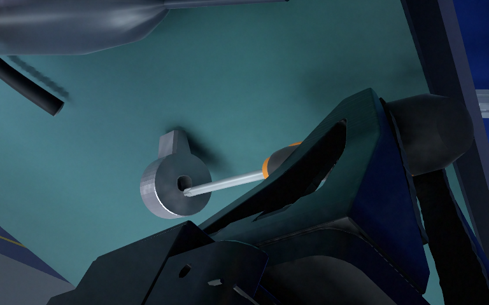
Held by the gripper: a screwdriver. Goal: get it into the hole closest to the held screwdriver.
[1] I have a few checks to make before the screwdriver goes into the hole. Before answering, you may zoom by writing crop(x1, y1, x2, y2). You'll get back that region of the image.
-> crop(150, 150, 250, 250)
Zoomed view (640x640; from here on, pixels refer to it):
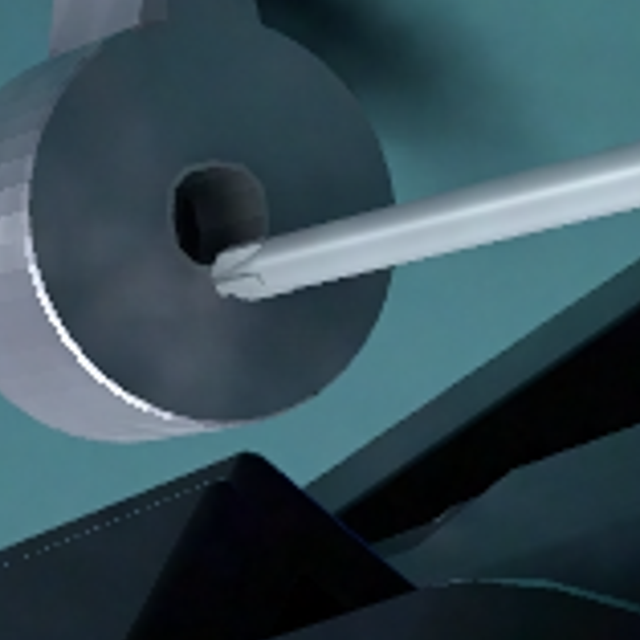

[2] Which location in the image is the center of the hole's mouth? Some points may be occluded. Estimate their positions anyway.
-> [218, 216]

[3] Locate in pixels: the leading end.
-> [218, 279]

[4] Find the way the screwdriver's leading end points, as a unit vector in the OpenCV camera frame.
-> [-0.53, 0.17, 0.83]

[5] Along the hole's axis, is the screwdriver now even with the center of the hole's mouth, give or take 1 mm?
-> yes

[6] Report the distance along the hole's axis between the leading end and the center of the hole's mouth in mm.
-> 0 mm

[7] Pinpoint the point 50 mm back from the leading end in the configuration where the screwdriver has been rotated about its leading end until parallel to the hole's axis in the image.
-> [552, 198]

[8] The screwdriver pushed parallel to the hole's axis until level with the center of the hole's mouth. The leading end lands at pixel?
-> [216, 279]

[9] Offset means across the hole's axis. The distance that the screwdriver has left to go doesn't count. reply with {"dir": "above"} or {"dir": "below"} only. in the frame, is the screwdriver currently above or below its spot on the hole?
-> {"dir": "below"}

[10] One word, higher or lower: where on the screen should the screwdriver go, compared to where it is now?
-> higher

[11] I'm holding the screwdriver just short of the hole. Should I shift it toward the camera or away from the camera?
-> I should shift it away from the camera.

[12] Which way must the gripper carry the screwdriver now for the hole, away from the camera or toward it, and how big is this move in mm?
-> Away from the camera, 2 mm.

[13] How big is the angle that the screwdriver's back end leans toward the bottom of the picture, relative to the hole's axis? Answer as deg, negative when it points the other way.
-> 0

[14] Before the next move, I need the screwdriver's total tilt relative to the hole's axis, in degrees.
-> 1 degree
